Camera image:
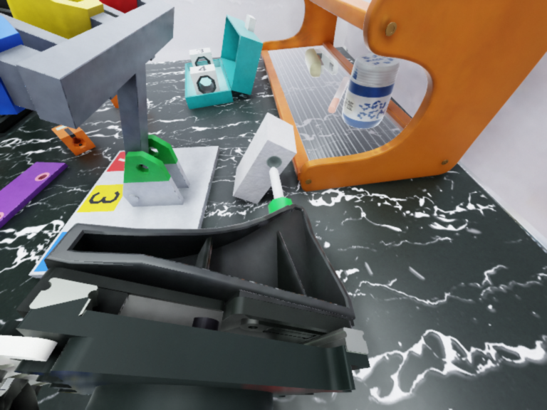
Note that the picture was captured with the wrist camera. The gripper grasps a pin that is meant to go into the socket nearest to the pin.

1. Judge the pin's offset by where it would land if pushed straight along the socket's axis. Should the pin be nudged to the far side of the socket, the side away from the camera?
Yes
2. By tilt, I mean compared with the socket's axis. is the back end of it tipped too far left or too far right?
right
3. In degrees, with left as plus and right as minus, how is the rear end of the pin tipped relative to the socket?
-7°
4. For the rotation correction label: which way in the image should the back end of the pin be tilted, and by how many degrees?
Left, 7°
